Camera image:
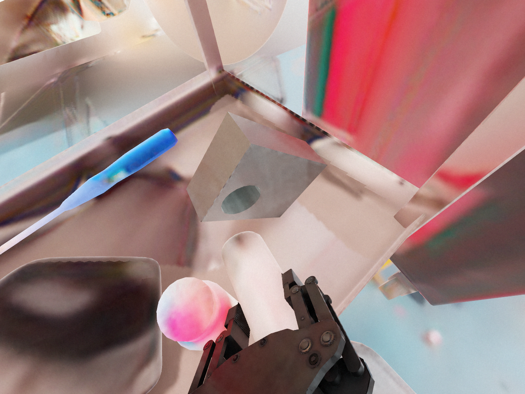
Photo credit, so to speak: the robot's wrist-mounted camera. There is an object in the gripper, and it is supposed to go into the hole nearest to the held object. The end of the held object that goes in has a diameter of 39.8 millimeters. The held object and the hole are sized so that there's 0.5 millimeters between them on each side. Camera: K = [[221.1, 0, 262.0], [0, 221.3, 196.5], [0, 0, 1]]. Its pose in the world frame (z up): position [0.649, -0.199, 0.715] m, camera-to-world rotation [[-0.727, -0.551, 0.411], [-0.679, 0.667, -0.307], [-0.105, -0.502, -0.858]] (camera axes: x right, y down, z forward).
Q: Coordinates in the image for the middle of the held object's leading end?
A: (240, 245)
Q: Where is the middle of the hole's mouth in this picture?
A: (241, 200)
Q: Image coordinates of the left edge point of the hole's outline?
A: (221, 211)
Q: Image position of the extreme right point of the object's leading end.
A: (258, 234)
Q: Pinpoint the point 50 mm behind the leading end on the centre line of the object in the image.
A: (265, 295)
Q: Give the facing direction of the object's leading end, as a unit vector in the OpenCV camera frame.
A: [-0.44, -0.60, 0.67]
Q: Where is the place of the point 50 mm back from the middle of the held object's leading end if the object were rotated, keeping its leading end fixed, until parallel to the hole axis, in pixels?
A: (268, 298)
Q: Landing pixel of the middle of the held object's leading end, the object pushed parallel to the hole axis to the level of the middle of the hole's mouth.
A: (225, 216)
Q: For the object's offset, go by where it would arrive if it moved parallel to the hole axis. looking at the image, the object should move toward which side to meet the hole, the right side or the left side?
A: the right side
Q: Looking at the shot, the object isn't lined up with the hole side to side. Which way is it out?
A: Left
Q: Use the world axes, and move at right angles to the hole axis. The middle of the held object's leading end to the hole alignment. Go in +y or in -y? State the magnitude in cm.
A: -y, 1.9 cm
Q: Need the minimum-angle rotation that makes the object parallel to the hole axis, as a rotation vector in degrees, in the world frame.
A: [-4, -13, 0]
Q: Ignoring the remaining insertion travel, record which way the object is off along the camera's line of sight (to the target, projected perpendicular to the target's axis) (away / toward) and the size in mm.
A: Away, 12 mm
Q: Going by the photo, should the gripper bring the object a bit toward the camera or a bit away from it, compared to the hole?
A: A bit toward the camera, 12 mm.
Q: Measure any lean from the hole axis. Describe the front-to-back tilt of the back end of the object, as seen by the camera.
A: Leaning toward the camera
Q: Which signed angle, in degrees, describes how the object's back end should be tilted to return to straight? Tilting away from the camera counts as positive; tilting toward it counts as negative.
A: +13°
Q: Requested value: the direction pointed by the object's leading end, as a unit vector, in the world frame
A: [0.92, -0.30, -0.23]
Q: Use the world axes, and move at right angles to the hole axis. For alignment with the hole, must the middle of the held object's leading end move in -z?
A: no
